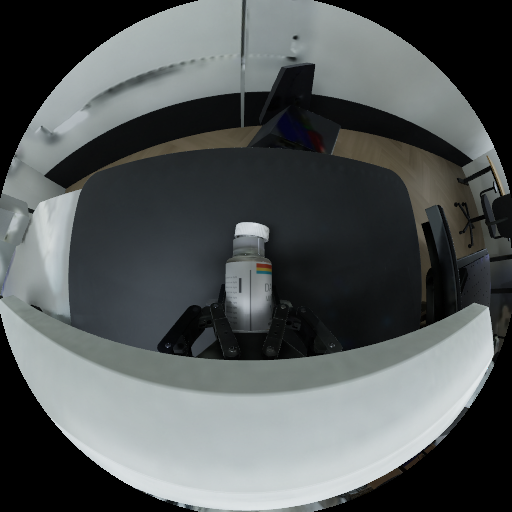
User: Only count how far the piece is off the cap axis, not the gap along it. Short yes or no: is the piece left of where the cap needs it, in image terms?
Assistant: Yes
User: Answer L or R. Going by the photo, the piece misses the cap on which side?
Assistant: L
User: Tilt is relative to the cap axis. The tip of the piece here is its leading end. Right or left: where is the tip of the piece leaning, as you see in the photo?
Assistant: left
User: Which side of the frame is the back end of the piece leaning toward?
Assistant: Right
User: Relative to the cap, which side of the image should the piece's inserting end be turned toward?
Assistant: Right
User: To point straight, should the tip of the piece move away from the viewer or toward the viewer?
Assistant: toward
